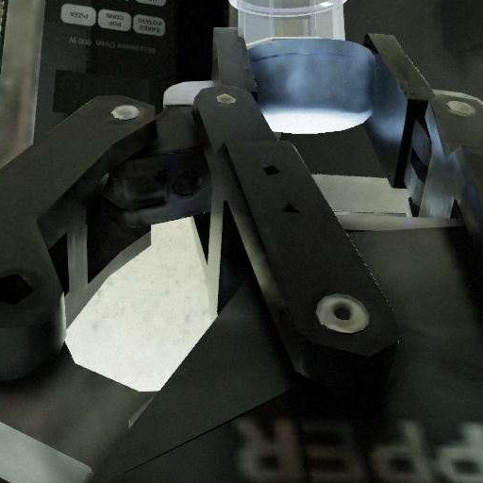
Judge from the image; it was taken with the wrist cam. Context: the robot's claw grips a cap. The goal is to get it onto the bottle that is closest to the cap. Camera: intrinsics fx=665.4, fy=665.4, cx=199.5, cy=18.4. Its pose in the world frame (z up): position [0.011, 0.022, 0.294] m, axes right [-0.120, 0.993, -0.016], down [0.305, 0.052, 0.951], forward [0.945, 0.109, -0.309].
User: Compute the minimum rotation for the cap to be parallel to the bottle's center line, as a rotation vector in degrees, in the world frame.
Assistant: [-1, 3, 0]
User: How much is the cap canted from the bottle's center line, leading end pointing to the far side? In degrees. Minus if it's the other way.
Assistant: 3.0
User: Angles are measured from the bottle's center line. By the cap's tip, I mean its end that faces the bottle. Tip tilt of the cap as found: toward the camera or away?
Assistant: As found, the tip is tilted 3.0° away from the camera.
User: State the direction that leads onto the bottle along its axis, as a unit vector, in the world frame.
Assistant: [0.00, 0.00, -1.00]
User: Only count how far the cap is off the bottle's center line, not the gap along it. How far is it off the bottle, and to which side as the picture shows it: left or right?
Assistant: 3.3 mm to the right
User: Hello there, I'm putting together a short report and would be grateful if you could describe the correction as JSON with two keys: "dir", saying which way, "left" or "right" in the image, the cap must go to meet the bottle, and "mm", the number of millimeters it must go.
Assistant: {"dir": "left", "mm": 3.3}
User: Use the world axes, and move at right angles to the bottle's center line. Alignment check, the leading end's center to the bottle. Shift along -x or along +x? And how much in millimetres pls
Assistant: +x, 0.6 mm
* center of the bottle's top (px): (290, 51)
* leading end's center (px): (304, 58)
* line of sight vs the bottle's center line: 74.9°
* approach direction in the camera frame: [0.02, -0.95, 0.31]
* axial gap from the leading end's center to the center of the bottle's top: 1.6 mm
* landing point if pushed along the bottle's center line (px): (304, 51)
